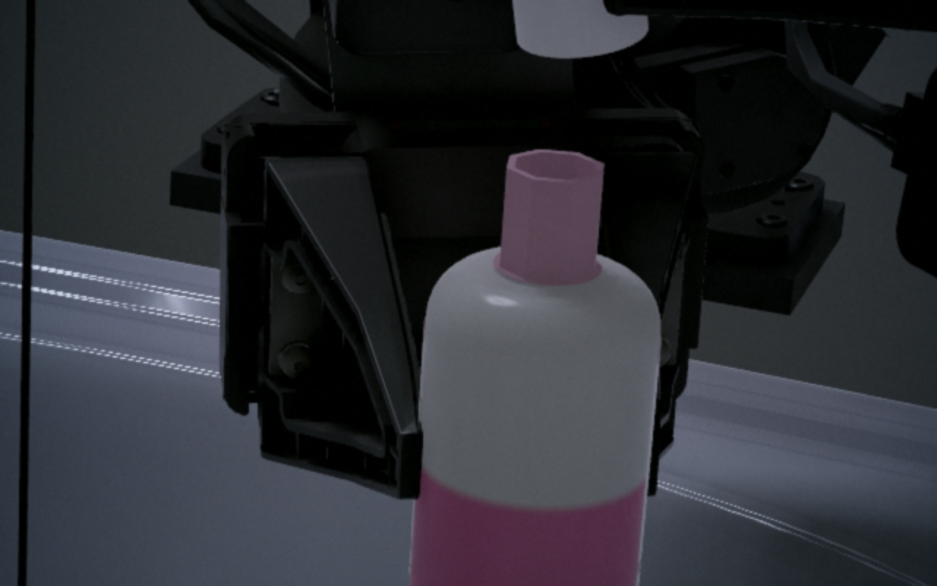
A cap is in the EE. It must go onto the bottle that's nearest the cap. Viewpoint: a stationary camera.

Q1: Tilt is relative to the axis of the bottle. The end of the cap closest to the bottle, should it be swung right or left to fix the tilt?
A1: It should be swung left.

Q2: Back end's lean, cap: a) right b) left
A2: b

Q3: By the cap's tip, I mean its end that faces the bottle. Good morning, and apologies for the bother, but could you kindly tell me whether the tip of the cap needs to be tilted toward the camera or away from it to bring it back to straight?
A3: Toward

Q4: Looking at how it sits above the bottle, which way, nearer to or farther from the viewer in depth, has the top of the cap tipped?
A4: Toward the viewer

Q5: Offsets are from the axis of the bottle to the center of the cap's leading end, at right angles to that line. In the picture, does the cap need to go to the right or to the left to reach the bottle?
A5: It needs to go to the left.

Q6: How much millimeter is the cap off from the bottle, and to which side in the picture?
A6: 2.7 mm to the right

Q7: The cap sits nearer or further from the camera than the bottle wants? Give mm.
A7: Further, 2.7 mm.

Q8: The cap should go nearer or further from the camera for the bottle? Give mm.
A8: Nearer, 2.7 mm.
